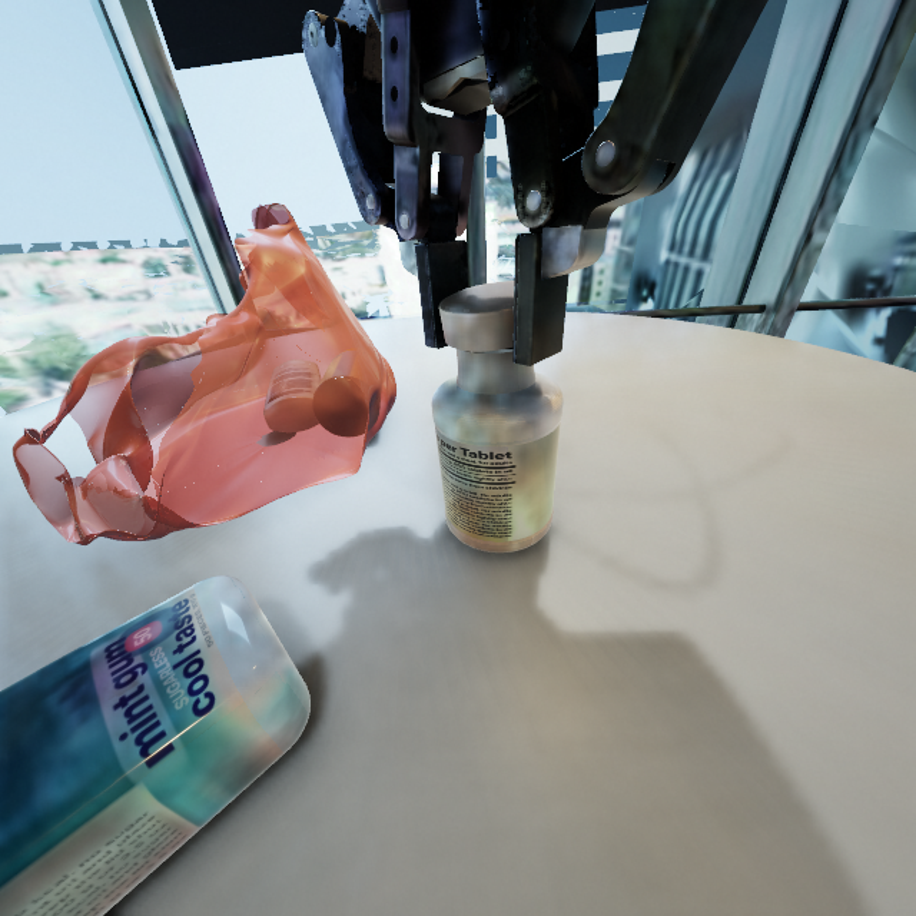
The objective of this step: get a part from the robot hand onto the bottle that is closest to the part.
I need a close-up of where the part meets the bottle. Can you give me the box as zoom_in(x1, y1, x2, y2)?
zoom_in(390, 230, 550, 390)
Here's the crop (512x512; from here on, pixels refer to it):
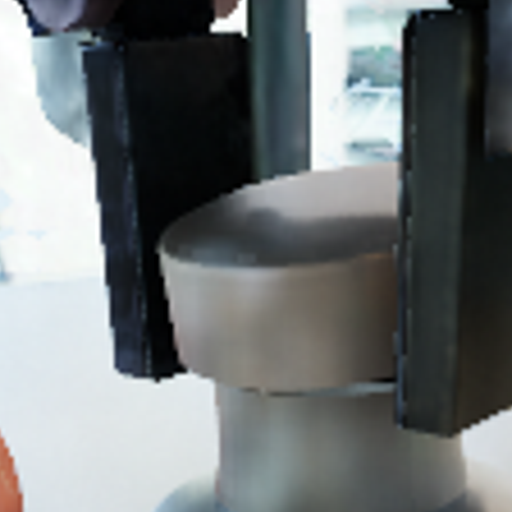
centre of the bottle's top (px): [337, 360]
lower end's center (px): [337, 322]
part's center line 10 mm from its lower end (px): [329, 235]
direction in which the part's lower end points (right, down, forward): [0.16, 0.77, 0.61]
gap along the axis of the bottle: 4 mm
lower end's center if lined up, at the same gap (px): [336, 322]
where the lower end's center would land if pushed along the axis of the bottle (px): [338, 361]

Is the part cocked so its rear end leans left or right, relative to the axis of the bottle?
left

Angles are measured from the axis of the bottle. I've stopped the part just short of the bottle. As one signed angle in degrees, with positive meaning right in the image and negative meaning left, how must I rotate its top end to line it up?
5°

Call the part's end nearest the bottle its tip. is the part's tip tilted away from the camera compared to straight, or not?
yes
